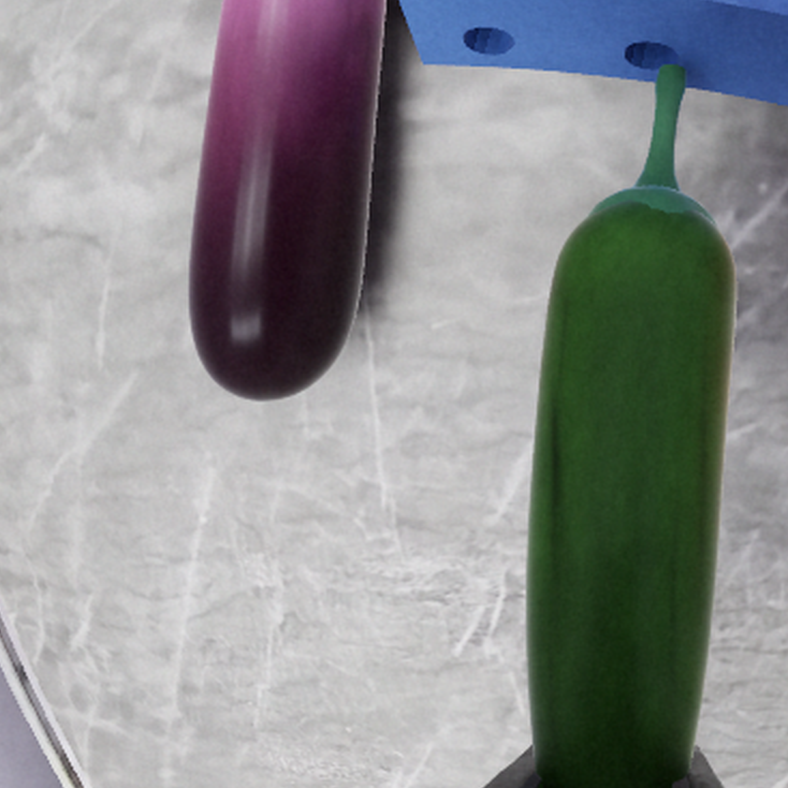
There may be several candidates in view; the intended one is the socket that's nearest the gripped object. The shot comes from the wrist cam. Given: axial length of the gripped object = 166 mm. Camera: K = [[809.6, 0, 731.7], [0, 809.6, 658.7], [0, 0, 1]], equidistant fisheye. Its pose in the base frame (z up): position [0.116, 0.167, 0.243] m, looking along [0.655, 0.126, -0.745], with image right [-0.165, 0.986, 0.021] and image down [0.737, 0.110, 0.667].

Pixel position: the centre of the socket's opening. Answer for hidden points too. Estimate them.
(650, 56)
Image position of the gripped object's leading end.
(672, 70)
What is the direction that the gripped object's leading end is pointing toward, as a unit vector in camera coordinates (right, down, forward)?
[0.08, -0.98, -0.18]
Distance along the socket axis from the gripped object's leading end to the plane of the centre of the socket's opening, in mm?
2.0 mm
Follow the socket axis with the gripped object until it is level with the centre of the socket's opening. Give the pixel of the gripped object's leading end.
(674, 60)
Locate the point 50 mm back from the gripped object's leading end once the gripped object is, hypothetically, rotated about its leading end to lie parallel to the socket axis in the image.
(623, 360)
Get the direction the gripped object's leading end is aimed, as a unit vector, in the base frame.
[-0.85, -0.05, -0.52]
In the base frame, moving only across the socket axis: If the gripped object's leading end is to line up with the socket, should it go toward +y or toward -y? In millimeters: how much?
-y, 3.8 mm
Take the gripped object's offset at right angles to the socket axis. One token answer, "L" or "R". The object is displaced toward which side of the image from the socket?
R
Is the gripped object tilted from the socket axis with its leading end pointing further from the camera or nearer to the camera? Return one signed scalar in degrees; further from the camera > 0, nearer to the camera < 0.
0
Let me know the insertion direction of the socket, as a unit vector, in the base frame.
[-0.85, 0.00, -0.53]
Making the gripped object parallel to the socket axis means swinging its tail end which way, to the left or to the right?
left
